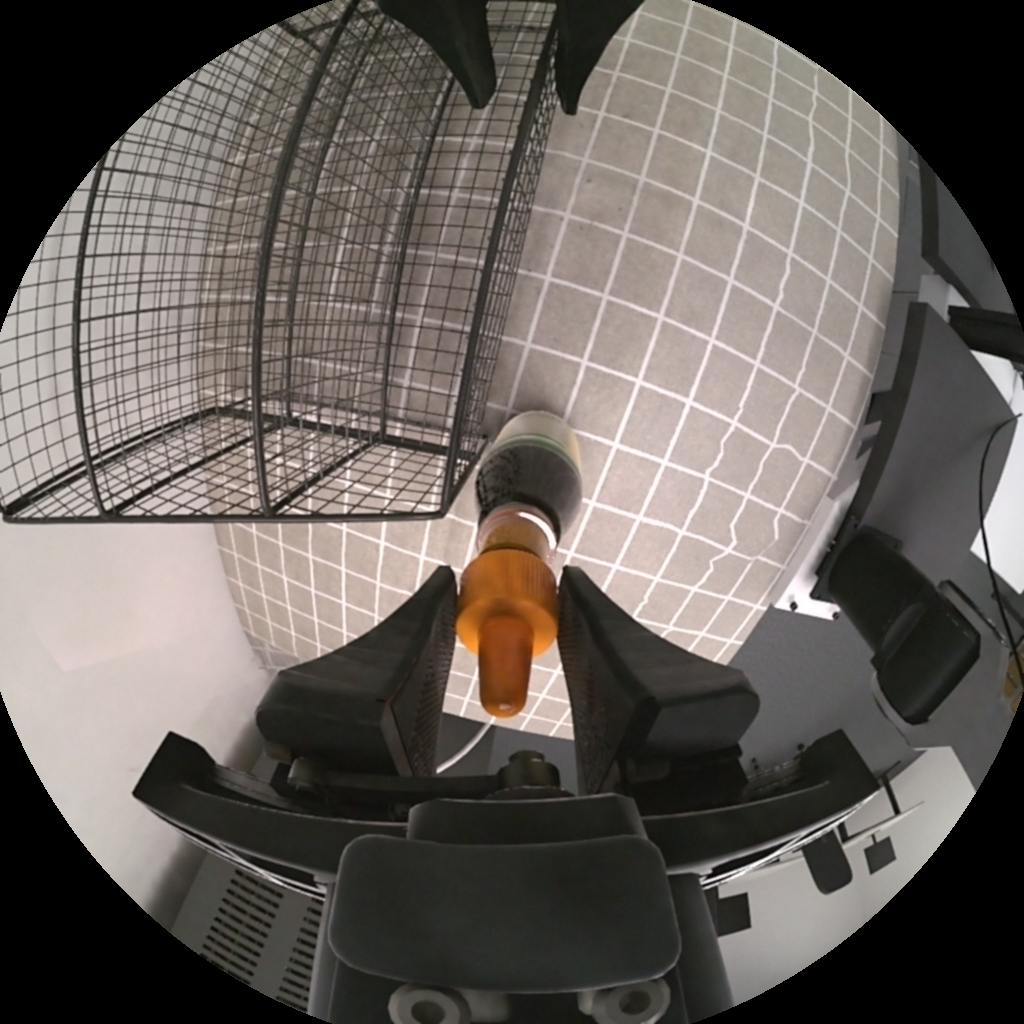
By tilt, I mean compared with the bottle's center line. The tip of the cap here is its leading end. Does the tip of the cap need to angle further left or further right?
Further right
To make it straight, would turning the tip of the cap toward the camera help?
No
